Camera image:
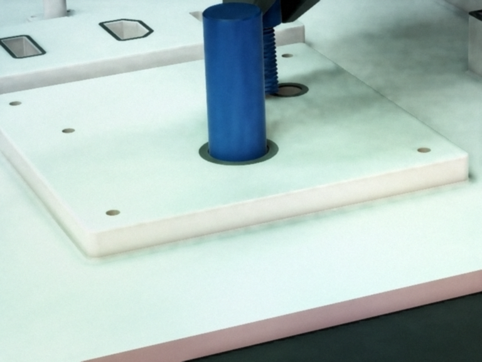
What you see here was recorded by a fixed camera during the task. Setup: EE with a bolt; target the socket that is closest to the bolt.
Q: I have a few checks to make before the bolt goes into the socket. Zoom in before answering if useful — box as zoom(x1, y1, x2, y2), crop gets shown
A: zoom(200, 30, 320, 150)
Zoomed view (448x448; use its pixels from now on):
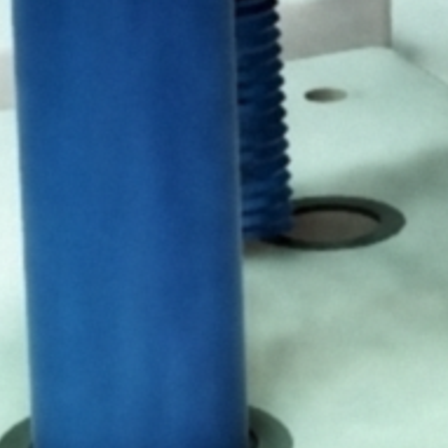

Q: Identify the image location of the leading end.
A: [244, 228]

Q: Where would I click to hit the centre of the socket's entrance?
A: [326, 222]

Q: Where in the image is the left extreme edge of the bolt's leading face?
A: [193, 232]

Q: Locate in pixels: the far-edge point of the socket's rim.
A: [325, 203]

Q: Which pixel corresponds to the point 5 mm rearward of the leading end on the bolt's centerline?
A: [240, 167]

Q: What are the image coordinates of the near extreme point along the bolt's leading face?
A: [244, 240]

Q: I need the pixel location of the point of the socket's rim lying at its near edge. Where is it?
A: [327, 241]

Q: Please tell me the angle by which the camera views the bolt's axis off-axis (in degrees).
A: 76°

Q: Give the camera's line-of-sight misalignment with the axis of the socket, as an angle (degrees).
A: 70°

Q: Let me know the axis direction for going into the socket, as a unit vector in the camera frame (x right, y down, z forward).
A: [0.04, 0.92, 0.39]

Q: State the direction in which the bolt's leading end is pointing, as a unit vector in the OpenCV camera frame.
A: [0.08, 0.96, 0.28]

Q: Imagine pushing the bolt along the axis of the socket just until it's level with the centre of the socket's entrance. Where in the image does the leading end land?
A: [245, 248]

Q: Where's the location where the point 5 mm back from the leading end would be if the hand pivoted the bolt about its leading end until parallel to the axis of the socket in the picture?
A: [242, 169]

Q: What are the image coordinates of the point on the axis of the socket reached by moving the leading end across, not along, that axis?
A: [326, 202]

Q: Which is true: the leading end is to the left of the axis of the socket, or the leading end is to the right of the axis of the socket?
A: left

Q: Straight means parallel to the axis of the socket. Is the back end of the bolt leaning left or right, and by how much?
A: Left, 2°

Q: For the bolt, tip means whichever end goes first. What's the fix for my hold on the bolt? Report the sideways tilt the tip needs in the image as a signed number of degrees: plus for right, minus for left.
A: -2°

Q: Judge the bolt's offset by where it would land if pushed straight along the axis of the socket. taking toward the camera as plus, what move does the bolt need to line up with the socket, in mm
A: -5.4 mm

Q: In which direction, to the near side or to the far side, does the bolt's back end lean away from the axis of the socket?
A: far side

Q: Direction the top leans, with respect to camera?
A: Away from the camera.

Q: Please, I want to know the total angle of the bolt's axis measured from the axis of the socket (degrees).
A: 7°
